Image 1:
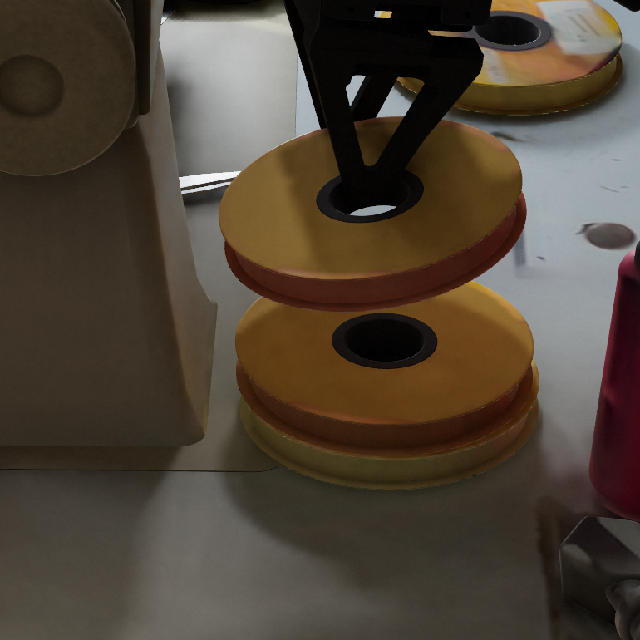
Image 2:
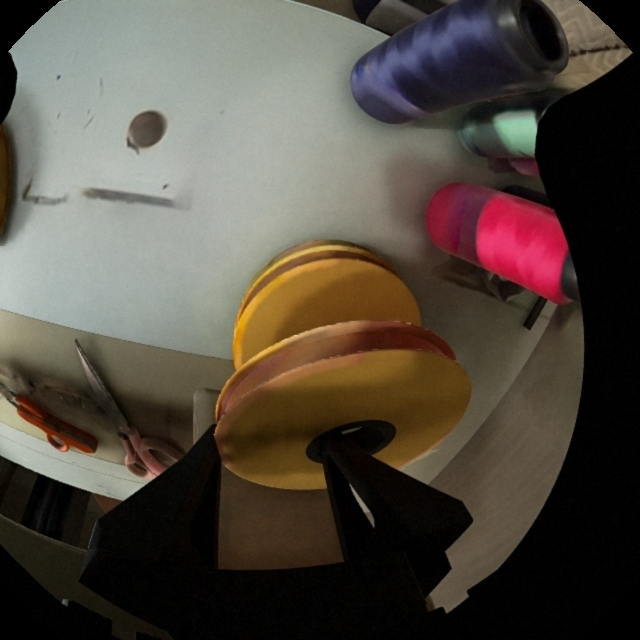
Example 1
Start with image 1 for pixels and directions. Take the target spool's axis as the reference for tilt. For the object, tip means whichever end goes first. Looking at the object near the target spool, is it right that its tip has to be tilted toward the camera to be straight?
Yes
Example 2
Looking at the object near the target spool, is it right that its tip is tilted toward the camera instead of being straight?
No
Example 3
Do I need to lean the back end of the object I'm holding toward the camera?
No.
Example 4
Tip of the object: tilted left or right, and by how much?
Right by 8°
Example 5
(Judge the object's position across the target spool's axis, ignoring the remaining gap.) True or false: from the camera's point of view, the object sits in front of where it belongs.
False
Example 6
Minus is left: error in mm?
-4.7 mm
